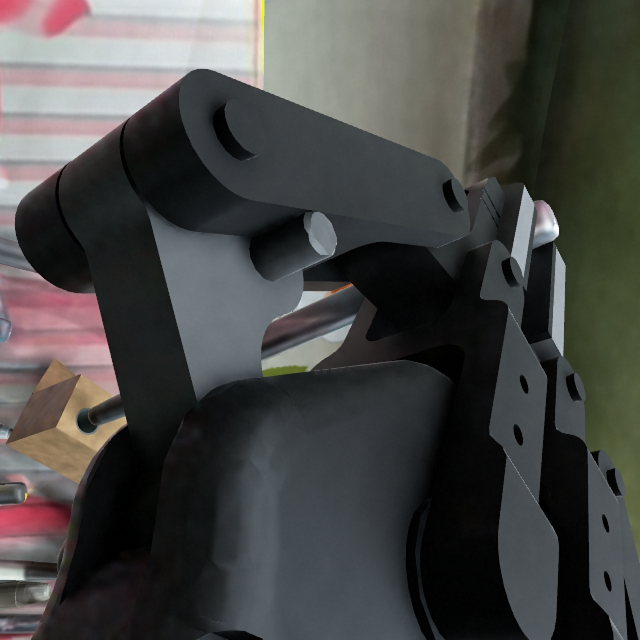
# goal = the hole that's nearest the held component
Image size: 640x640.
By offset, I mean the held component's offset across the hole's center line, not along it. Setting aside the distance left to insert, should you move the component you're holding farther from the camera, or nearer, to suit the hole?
Farther
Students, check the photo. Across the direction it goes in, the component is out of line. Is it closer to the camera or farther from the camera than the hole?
Closer
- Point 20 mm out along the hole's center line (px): (123, 409)
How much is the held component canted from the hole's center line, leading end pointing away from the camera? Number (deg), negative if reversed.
-6
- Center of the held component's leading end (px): (94, 417)
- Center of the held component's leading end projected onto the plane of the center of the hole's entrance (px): (85, 420)
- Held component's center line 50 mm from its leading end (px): (203, 369)
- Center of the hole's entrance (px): (87, 421)
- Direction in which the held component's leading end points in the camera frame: [-0.81, 0.35, 0.47]
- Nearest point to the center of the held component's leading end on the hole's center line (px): (97, 417)
